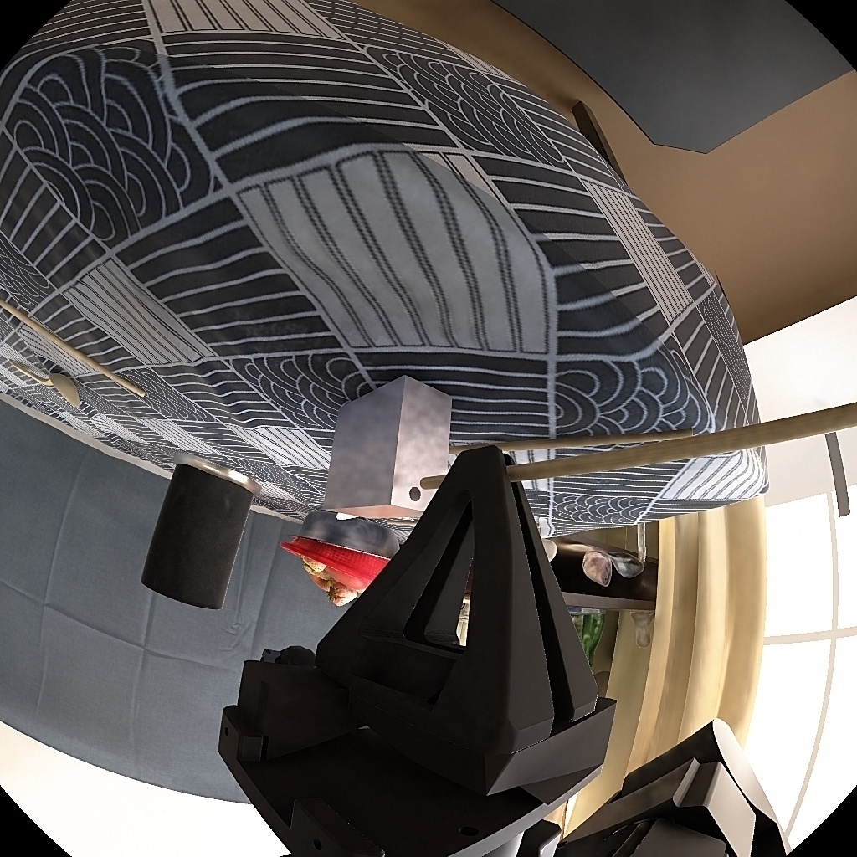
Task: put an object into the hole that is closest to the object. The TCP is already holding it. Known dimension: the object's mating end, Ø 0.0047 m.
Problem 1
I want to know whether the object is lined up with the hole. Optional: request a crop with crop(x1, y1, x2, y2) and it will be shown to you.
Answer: crop(390, 440, 490, 540)
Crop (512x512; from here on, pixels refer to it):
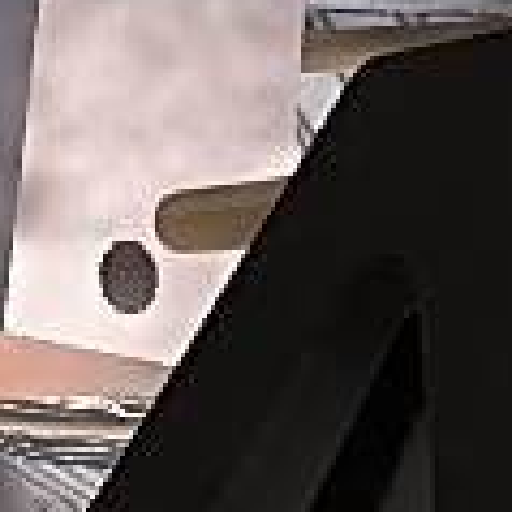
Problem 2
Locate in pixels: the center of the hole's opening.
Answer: [129, 277]
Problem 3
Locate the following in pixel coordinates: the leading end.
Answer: [171, 223]
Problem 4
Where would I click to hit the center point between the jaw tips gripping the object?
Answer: [493, 68]
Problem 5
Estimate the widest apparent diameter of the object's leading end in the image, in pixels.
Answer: 63 px
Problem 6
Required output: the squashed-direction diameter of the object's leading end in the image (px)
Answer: 47 px
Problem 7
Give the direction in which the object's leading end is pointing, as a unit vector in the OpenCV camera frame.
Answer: [-0.68, 0.17, 0.72]
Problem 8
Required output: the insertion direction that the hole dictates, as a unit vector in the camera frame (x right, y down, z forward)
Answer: [-0.66, 0.20, 0.72]
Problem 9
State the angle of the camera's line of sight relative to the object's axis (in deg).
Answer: 42°
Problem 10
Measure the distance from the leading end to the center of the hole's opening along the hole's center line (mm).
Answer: 7.7 mm
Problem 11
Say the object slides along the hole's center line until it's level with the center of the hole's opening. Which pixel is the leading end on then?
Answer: [101, 233]
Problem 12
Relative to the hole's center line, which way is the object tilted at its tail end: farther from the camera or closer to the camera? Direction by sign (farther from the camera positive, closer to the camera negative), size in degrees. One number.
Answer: 1
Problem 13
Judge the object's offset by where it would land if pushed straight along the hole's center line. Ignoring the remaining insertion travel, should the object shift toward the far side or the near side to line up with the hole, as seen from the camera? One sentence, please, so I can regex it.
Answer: It should shift toward the far side.
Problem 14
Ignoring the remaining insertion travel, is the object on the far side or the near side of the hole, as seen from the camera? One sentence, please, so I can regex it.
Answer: It is on the near side.
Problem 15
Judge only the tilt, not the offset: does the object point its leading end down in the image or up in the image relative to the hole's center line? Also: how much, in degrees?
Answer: up, 2°
